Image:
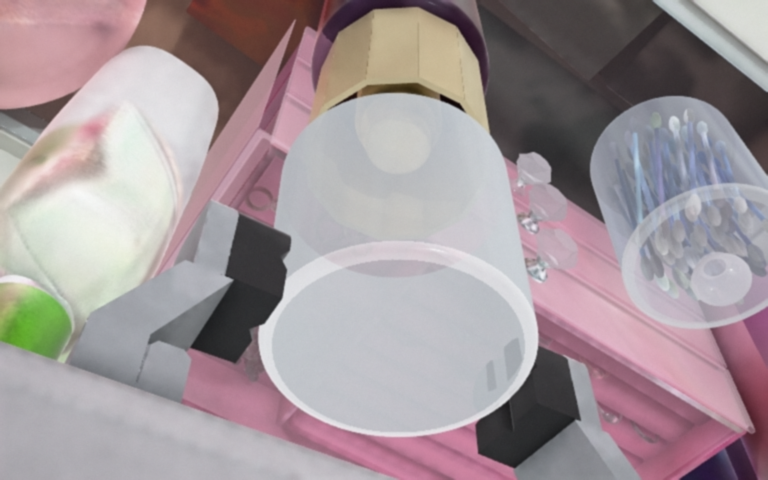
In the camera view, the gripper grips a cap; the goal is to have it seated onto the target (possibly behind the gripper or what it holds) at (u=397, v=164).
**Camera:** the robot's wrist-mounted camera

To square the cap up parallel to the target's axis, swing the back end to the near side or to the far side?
near side

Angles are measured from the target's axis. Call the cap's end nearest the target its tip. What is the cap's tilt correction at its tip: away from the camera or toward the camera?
The tip needs 5° away from the camera.

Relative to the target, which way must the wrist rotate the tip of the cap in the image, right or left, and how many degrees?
Right, 2 degrees
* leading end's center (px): (394, 192)
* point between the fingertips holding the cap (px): (390, 303)
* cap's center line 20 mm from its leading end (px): (394, 253)
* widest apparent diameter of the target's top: 188 px
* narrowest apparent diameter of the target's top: 163 px
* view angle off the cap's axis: 37 degrees
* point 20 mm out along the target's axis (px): (395, 212)
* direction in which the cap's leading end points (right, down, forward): [0.01, -0.64, 0.77]
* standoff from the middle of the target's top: 11.7 mm
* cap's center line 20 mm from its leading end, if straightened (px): (392, 247)
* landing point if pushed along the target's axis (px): (395, 165)
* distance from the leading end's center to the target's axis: 0.7 mm
